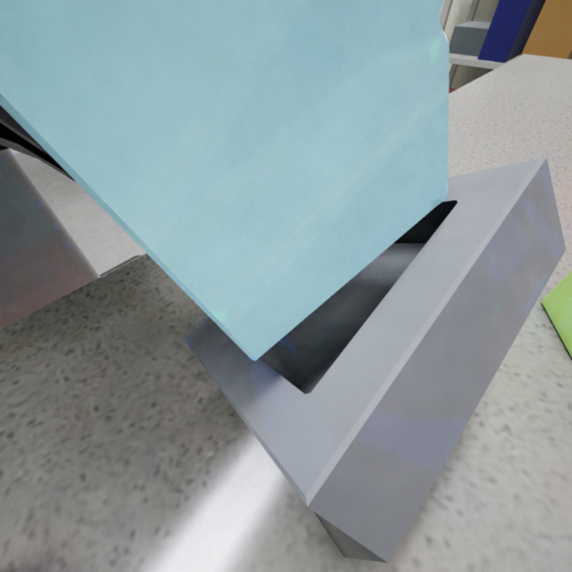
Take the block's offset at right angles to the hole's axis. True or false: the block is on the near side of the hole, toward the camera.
True
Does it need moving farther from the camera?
Yes.
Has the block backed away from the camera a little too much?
No
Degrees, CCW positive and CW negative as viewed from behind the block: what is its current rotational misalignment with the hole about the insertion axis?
-11°
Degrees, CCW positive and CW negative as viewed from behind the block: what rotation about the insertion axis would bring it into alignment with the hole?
11°
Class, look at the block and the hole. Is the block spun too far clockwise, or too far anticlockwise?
clockwise
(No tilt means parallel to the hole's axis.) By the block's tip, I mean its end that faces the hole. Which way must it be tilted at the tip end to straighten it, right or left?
right
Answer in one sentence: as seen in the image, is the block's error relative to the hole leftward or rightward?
Its error is rightward.
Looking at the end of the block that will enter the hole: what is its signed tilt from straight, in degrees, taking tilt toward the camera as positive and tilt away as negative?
-17°
